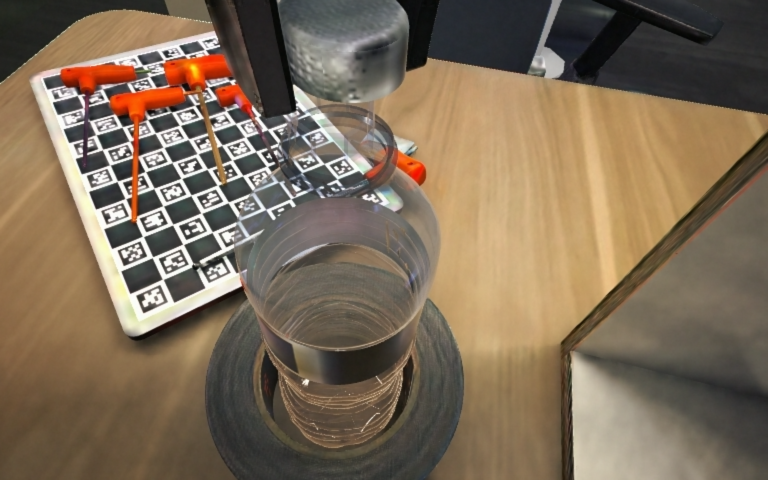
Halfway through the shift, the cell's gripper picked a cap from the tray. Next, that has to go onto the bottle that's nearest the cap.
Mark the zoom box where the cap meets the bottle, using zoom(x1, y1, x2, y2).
zoom(240, 0, 470, 230)
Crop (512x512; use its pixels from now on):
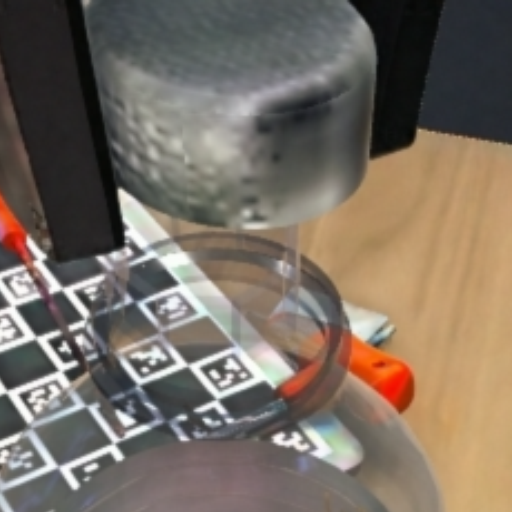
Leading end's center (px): (233, 142)
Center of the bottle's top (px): (201, 240)
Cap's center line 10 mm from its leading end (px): (234, 39)
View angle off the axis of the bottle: 53°
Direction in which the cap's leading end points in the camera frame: [-0.09, 0.57, 0.81]
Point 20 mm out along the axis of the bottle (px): (194, 48)
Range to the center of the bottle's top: 10.5 cm
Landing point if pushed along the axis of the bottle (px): (233, 232)
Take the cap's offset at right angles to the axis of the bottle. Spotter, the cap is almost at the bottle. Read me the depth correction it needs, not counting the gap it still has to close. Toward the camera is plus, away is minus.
+1.4 mm
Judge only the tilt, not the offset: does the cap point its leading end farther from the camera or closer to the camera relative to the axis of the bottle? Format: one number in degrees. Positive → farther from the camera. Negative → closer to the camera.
1
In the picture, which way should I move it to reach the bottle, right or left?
left
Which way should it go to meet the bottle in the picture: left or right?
Left
